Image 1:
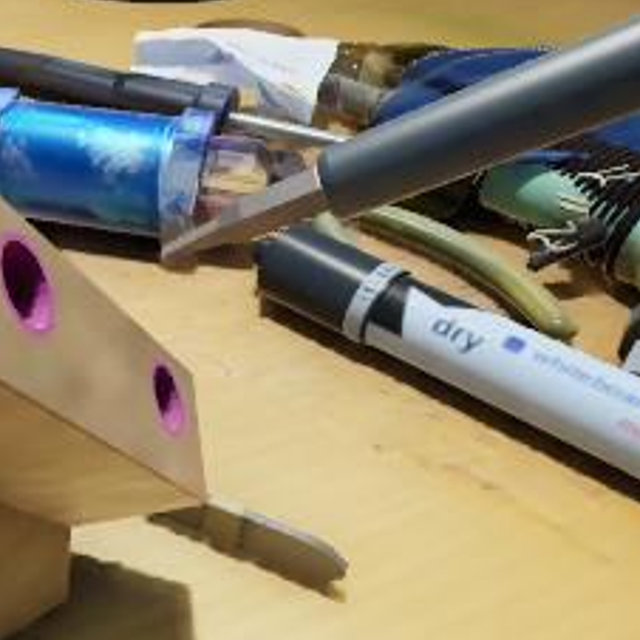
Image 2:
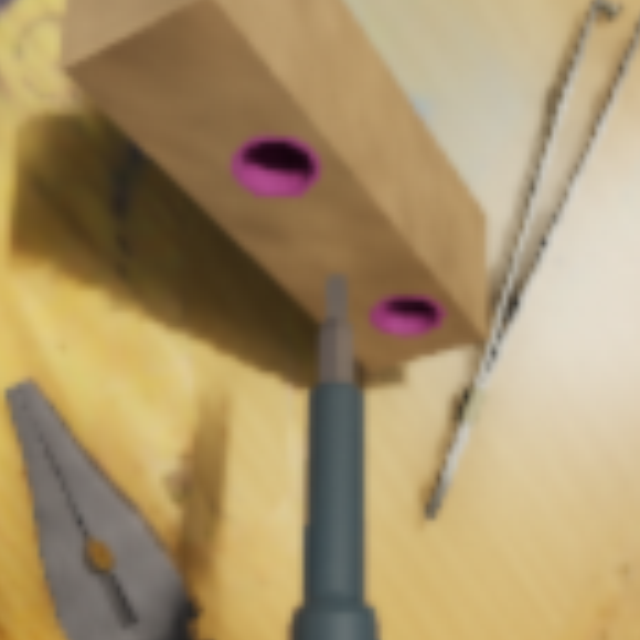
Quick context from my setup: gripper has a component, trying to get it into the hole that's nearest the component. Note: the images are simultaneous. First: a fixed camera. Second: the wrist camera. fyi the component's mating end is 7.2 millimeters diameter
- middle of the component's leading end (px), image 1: (161, 253)
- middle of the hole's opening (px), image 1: (27, 284)
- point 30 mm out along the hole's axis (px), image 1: (322, 177)
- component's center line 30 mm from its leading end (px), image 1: (467, 132)
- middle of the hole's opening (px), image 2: (276, 167)
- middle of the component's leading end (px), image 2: (337, 275)
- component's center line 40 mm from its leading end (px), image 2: (334, 562)
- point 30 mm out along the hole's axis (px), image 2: (264, 377)
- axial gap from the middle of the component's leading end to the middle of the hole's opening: 11.7 mm
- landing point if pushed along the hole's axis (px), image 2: (339, 199)
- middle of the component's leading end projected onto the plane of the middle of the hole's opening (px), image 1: (67, 286)
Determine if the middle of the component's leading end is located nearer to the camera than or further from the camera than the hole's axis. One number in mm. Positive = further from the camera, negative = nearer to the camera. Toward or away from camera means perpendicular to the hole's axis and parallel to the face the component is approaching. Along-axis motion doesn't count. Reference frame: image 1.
9.7
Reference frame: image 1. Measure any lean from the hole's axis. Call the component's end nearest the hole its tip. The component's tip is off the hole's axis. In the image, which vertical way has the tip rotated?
Down
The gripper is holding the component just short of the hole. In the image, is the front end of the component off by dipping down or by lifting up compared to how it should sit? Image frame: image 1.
down
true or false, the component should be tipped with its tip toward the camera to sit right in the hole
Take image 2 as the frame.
true
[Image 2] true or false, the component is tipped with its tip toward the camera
false
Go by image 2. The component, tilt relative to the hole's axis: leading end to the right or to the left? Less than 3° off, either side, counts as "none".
none
